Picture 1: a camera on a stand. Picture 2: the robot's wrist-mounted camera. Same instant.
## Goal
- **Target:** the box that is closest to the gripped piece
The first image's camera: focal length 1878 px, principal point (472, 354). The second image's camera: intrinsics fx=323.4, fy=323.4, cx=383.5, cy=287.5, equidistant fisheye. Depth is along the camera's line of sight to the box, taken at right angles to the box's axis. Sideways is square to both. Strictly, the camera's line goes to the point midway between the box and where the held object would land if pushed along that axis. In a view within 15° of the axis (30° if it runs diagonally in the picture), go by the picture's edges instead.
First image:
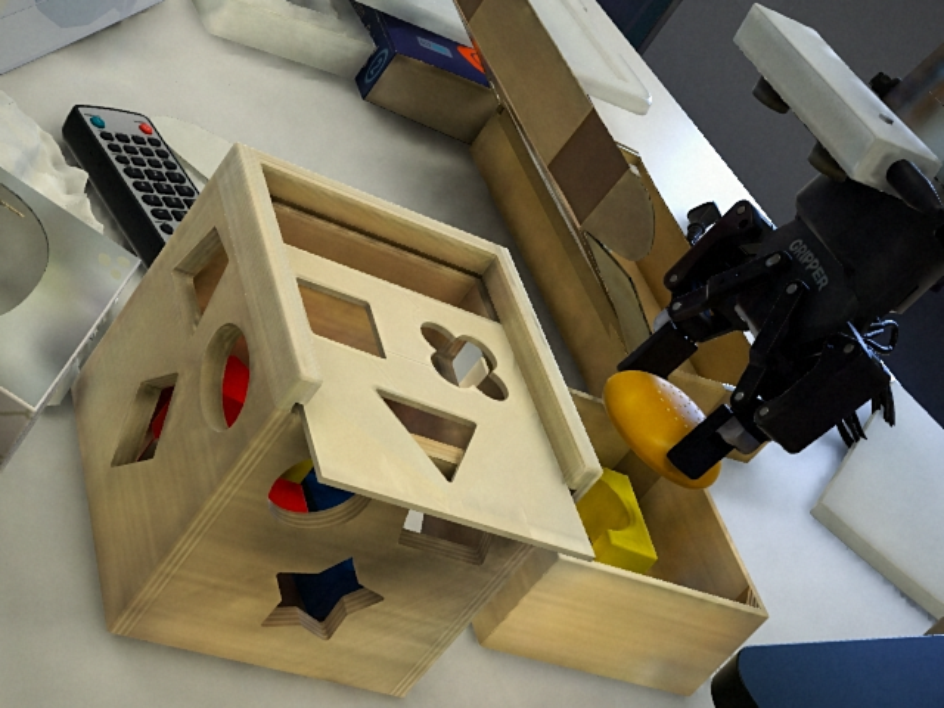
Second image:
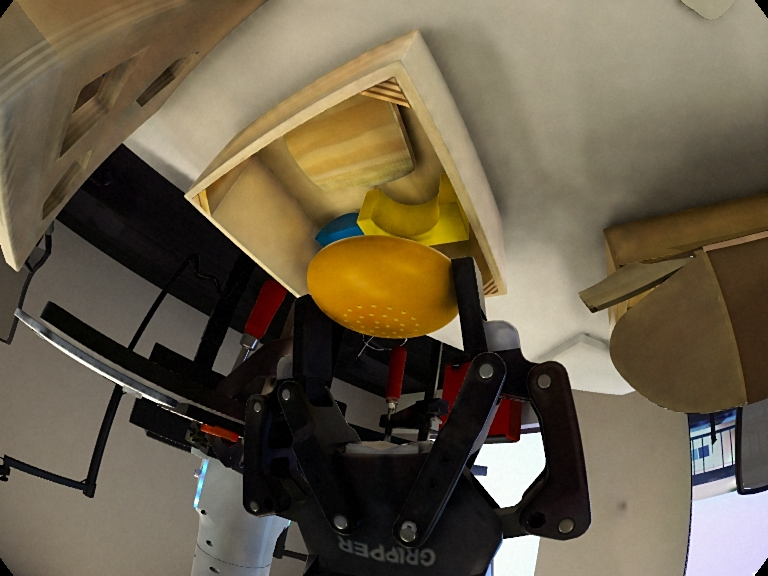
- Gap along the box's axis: 18.6 mm
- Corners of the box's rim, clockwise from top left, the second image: (191, 198), (394, 75), (499, 291), (324, 316)
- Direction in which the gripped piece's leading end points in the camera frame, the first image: [-0.62, 0.67, 0.41]
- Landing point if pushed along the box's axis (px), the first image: (632, 462)
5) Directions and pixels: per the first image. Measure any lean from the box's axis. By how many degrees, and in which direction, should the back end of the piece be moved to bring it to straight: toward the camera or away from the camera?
3°, toward the camera
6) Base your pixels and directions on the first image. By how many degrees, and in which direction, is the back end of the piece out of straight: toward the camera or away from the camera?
3°, away from the camera
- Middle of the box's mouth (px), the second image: (344, 242)
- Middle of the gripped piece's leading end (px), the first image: (654, 436)
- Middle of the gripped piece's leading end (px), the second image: (387, 281)
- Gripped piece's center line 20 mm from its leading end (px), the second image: (381, 322)
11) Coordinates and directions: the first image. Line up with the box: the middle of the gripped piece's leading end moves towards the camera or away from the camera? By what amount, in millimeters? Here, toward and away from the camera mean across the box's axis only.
Towards, 24.4 mm
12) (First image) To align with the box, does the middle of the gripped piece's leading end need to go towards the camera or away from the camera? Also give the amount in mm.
Towards, 24.4 mm
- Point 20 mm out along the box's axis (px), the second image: (333, 274)
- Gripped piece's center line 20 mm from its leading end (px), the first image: (682, 409)
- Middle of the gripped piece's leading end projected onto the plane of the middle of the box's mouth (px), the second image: (393, 251)
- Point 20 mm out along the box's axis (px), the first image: (649, 457)
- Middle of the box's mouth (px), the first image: (624, 485)
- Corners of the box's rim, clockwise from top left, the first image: (489, 364), (674, 428), (761, 608), (564, 553)
